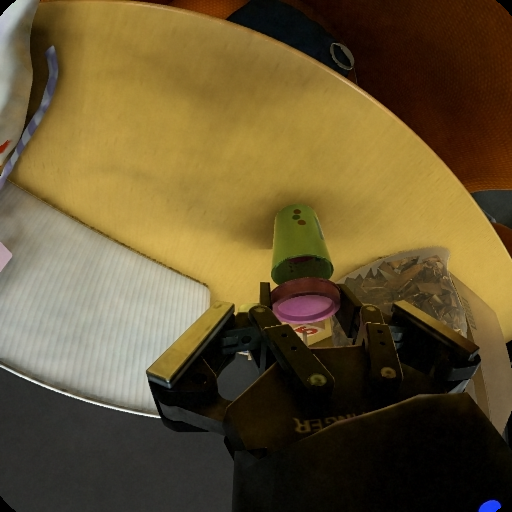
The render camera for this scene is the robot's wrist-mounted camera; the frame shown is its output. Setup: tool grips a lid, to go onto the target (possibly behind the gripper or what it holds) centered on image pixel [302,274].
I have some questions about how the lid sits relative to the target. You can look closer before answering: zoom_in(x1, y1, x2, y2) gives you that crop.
zoom_in(230, 230, 350, 350)
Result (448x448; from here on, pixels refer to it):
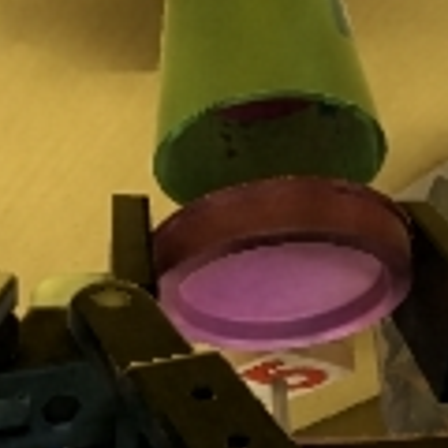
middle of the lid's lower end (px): (278, 252)
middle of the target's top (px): (270, 164)
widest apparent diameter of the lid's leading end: 270 px
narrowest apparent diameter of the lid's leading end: 131 px
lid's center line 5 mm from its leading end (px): (280, 276)
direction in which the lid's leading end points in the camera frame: [0.01, -0.77, 0.63]
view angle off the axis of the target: 57°
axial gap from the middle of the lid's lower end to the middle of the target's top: 17.5 mm
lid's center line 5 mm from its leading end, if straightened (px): (280, 276)
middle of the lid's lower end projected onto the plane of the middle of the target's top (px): (270, 171)
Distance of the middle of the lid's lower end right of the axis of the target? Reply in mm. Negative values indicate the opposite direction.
-0.2
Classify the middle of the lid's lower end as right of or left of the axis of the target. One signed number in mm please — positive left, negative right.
0.2
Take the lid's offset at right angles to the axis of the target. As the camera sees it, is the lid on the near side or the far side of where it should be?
the far side
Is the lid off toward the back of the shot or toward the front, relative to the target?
Toward the back
